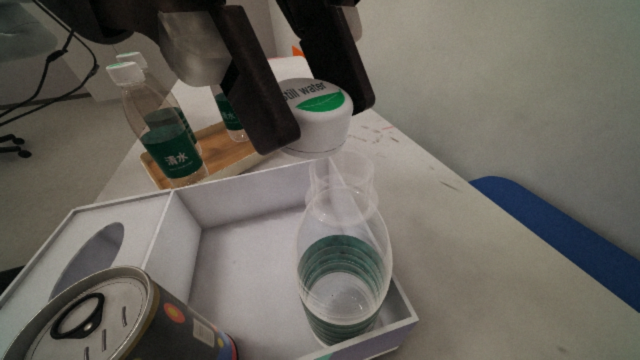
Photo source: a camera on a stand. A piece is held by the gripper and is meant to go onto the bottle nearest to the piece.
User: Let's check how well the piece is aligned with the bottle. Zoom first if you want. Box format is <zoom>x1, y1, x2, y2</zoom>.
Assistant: <zoom>220, 0, 450, 230</zoom>
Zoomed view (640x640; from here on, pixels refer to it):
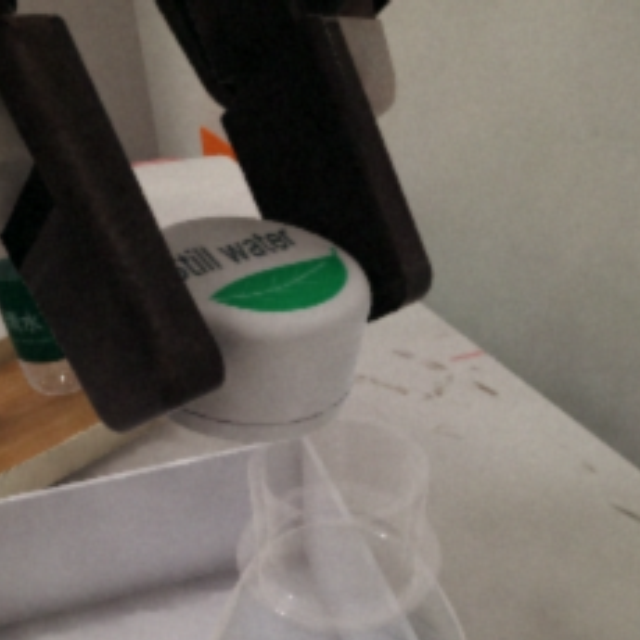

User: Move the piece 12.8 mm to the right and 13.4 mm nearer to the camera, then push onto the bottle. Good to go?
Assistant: No. Swing the piece's rear end 11 deg to the left and 7 deg further from the camera, pivoting on its lower end. Then make that move, and guide it straight on.

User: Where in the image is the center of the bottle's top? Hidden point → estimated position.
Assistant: (337, 462)

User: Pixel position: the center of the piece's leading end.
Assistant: (243, 369)

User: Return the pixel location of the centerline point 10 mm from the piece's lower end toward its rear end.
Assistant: (250, 308)

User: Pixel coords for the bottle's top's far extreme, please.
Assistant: (329, 412)

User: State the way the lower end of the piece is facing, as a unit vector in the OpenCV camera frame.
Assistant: [-0.13, 0.67, 0.73]

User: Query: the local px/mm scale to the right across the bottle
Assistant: 7.1

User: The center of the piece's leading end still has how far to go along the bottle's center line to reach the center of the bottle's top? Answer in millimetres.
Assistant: 8.2 mm

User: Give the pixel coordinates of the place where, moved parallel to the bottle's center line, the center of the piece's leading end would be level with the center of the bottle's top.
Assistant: (248, 416)
